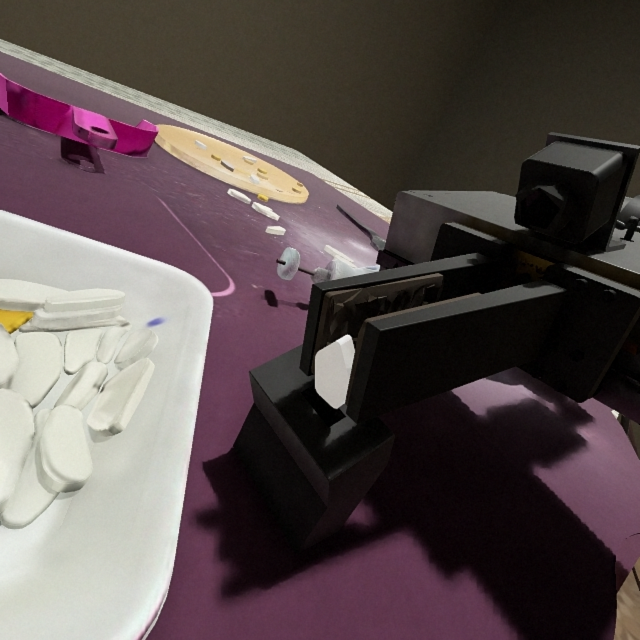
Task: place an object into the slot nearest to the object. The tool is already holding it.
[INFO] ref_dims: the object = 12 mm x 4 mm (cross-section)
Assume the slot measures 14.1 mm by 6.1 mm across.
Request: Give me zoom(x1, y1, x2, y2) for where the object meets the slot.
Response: zoom(230, 320, 400, 490)
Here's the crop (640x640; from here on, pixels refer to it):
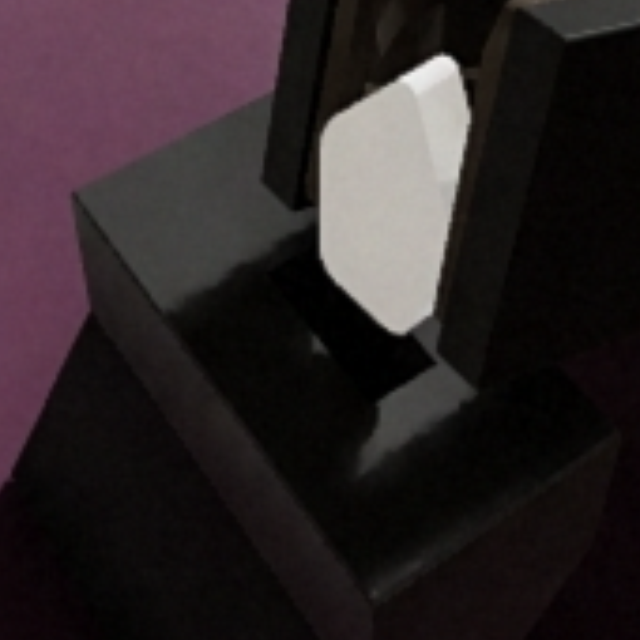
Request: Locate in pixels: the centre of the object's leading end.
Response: (380, 292)
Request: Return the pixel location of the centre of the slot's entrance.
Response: (349, 317)
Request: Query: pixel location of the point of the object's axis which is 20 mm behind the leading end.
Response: (422, 83)
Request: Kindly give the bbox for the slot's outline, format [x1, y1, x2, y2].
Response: [265, 236, 438, 405]
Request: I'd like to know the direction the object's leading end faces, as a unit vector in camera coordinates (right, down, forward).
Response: [-0.12, 0.78, 0.61]
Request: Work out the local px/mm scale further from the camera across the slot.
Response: 11.2
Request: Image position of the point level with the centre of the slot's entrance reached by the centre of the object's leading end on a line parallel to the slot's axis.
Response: (377, 345)
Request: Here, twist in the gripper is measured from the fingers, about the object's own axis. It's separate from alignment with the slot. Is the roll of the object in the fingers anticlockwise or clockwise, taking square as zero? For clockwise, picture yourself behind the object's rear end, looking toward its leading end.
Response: anticlockwise
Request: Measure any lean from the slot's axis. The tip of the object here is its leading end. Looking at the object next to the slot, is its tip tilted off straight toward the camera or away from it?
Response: Its tip is tilted off toward the camera.
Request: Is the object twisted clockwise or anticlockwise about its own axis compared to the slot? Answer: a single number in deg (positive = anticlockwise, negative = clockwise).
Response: 9
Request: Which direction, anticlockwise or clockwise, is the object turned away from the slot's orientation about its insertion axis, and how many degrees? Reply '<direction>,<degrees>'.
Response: anticlockwise,9
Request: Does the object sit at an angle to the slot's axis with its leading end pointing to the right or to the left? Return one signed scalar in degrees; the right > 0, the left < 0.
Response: -6
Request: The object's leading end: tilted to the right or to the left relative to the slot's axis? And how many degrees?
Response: left, 6°
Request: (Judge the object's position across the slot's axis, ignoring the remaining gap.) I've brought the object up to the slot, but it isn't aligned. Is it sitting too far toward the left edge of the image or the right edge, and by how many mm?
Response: The right edge, 2 mm
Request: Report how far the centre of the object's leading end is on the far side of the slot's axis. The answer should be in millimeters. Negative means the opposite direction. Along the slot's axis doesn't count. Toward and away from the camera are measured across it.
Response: -2
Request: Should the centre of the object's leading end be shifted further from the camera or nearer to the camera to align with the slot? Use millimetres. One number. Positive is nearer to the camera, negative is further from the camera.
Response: -2
